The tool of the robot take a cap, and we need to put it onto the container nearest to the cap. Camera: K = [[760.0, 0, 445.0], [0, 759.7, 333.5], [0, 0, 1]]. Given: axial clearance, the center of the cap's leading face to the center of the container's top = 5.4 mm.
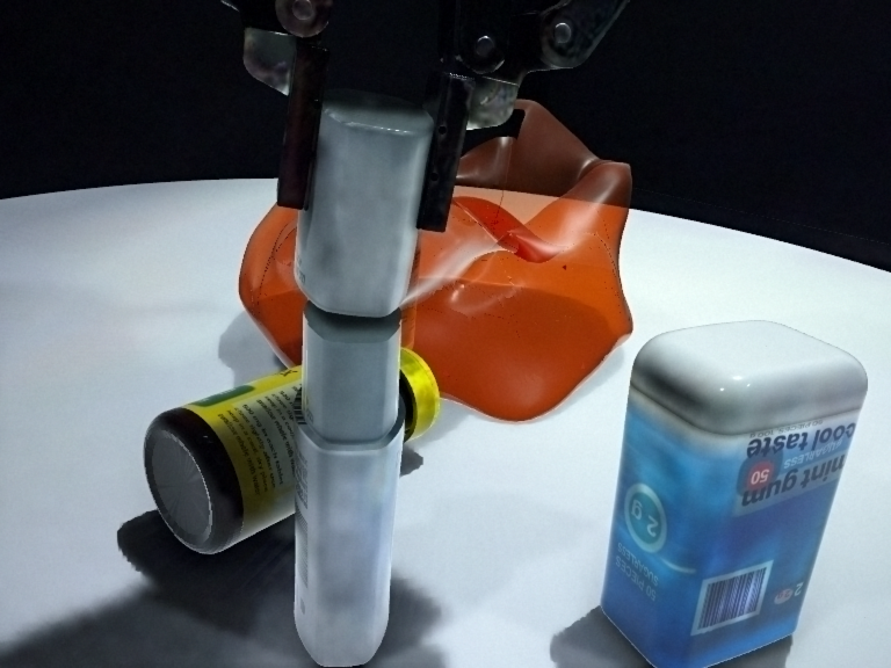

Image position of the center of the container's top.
(353, 311)

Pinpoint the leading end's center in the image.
(351, 277)

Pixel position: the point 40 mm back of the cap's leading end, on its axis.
(372, 130)

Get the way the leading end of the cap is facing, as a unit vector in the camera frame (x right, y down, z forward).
[-0.18, 0.88, 0.44]

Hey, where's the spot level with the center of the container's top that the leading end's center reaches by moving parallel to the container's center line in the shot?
(350, 296)

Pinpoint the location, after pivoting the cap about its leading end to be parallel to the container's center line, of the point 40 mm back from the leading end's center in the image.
(357, 126)

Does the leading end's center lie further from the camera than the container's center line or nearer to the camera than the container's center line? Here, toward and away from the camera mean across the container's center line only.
Further

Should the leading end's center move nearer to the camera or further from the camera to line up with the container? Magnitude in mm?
Nearer, 10.7 mm

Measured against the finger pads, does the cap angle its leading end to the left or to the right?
Right

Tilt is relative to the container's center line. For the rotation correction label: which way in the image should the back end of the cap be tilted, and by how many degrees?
Left, 5.2°

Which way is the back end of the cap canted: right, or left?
It's canted right.

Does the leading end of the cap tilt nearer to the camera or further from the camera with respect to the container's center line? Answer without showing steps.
Further

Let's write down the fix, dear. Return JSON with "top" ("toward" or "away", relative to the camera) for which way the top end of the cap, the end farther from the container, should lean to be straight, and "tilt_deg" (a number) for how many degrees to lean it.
{"top": "away", "tilt_deg": 4.0}
